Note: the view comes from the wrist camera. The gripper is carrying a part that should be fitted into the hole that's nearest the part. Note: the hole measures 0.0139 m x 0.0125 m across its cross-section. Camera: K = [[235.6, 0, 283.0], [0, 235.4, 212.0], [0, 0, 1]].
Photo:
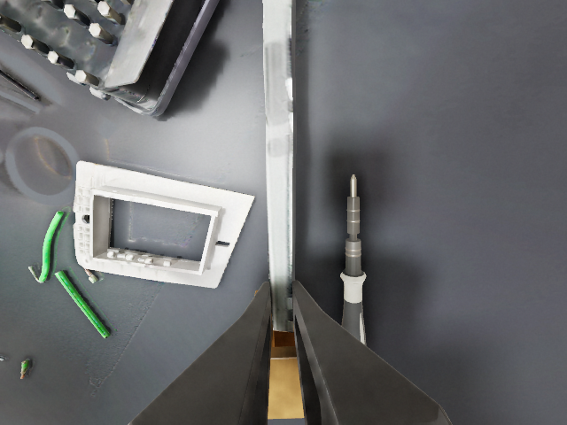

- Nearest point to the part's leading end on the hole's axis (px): (284, 330)
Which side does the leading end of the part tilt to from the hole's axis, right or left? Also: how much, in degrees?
Left, 1.0°
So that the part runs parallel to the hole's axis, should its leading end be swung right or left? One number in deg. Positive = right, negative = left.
1.0
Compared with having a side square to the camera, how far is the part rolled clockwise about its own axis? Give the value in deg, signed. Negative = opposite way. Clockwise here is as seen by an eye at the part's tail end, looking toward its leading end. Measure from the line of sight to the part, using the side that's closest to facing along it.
10.1
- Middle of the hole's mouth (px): (285, 335)
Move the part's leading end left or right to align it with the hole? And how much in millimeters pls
0.0 mm
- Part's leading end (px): (284, 324)
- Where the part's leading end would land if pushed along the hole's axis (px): (284, 329)
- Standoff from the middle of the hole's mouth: 2.9 mm
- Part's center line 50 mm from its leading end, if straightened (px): (280, 230)
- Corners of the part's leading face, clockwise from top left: (276, 316), (296, 318), (293, 334), (272, 332)
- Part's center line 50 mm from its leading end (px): (282, 230)
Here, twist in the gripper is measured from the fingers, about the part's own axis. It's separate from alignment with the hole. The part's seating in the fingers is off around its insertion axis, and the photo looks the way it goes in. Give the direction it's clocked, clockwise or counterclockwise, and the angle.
clockwise, 11.2°
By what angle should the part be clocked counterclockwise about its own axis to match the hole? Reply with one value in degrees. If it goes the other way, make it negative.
9.3
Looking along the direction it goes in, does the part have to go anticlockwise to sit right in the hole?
Yes
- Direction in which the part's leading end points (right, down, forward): [0.02, 0.98, 0.20]
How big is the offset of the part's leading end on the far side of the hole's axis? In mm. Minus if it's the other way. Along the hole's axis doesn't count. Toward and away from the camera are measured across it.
4.3
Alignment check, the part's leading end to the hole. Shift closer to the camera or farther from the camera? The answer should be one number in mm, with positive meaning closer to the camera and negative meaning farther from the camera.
4.3
